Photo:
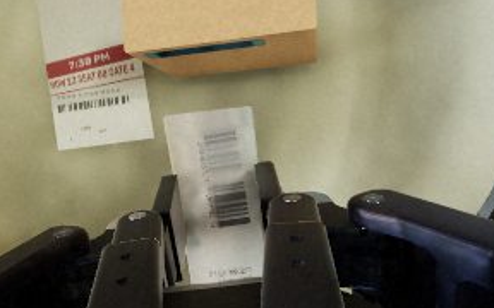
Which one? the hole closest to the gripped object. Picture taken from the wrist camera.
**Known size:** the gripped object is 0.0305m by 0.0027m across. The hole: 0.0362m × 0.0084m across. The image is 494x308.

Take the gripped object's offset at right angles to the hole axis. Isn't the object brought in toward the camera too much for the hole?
Yes
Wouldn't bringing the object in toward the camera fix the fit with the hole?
No
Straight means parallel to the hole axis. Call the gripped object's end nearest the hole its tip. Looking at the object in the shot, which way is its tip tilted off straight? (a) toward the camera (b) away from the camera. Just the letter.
a
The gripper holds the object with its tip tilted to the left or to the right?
The tip is tilted to the left.
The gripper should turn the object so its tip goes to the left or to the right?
So the tip goes to the right.
